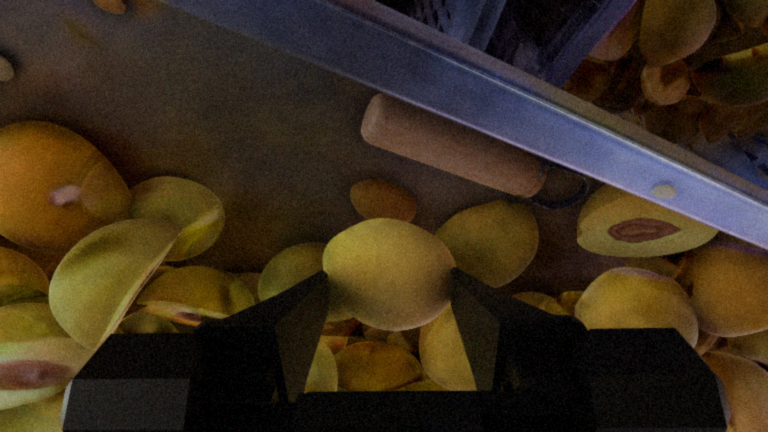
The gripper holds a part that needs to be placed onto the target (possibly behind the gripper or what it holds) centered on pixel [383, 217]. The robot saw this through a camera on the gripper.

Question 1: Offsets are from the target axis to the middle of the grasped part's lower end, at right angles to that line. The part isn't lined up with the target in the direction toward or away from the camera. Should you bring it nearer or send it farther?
Nearer
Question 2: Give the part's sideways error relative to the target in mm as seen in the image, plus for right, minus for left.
+2.5 mm
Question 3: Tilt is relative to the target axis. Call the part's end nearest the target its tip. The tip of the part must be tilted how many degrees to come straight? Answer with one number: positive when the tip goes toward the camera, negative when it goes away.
+11°
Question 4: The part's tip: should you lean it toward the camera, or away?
toward
